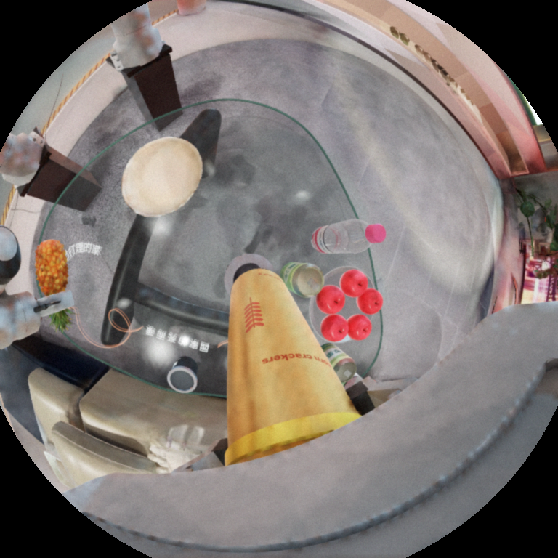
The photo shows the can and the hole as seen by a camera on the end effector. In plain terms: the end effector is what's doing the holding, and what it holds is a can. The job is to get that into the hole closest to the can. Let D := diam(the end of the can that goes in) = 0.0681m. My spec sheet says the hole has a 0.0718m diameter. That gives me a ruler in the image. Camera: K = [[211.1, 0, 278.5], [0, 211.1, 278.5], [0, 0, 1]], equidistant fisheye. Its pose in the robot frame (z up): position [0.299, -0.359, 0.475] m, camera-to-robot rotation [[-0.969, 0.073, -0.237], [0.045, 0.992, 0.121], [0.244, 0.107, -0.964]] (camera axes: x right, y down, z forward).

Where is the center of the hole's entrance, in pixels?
[250, 280]
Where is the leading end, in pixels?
[258, 294]
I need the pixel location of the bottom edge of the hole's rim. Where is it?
[251, 297]
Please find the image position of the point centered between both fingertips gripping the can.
[294, 425]
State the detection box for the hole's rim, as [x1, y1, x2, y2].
[233, 263, 267, 297]
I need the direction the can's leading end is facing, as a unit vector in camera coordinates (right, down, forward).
[-0.18, -0.34, 0.92]
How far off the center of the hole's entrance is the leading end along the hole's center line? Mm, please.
Unclear from nearly end-on: roughly 173 to 218 mm. A look from the side would settle it.
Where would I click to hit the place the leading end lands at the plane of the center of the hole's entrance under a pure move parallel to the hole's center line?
[245, 278]
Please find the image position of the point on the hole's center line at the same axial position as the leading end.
[267, 297]
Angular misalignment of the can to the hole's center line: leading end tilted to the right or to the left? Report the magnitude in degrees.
3 deg right
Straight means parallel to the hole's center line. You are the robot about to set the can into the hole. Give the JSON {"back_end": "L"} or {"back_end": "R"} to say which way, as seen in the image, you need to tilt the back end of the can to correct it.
{"back_end": "R"}
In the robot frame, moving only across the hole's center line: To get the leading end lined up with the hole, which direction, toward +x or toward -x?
-x
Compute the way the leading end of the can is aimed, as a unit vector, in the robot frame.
[-0.07, -0.23, -0.97]
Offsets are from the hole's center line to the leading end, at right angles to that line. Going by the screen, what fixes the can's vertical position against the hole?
Bring it lower
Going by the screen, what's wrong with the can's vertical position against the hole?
It's high
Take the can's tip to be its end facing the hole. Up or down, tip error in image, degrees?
Up 13°
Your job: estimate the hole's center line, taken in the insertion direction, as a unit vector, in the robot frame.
[0.00, 0.00, -1.00]
